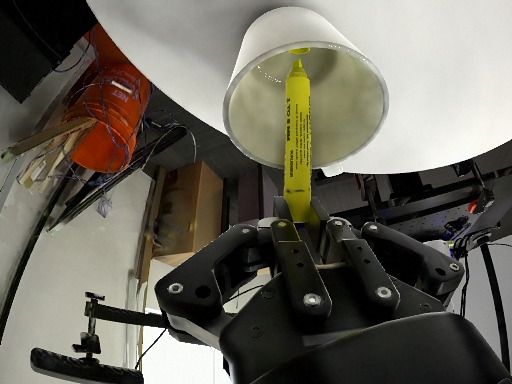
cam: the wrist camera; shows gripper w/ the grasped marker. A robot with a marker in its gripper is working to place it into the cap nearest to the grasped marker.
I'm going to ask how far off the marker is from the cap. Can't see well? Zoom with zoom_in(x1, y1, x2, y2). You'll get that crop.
zoom_in(250, 20, 350, 120)
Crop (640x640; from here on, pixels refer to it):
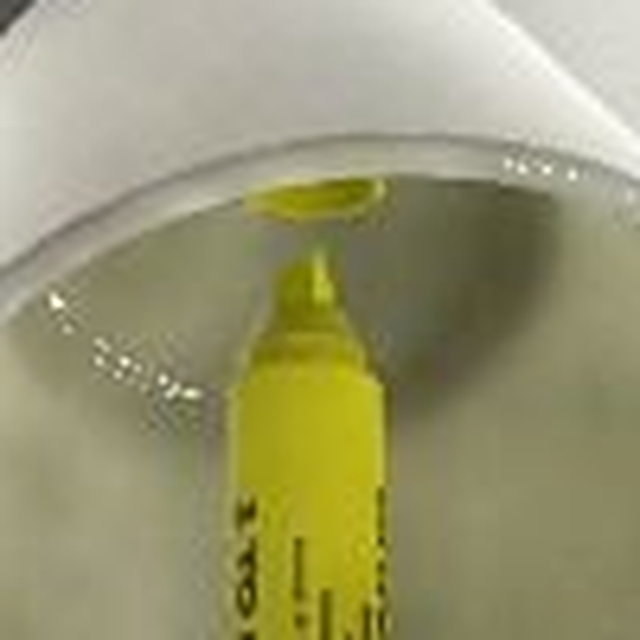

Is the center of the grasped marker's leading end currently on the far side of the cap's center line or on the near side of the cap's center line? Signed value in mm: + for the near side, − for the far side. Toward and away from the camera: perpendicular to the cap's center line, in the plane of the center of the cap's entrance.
-2.2

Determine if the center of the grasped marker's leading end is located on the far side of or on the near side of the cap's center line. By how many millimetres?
2.2 mm to the far side

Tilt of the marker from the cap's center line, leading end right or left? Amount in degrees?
0.3 degrees left

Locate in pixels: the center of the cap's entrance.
(305, 189)

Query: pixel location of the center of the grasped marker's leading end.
(304, 252)

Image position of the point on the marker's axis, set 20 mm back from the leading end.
(309, 423)

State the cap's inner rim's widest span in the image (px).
137

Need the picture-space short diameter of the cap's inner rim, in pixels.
56

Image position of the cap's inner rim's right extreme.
(375, 190)

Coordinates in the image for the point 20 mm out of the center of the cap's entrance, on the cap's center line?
(310, 359)

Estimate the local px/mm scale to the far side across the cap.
3.8

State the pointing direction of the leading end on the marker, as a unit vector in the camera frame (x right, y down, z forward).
[0.01, -1.00, -0.08]

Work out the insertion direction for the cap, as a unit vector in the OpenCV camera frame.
[0.01, -0.99, -0.11]

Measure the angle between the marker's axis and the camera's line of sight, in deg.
65.0

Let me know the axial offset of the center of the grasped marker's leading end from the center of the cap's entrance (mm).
6.7

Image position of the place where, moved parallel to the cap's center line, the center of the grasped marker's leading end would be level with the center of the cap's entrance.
(303, 198)

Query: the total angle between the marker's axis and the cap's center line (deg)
2.0
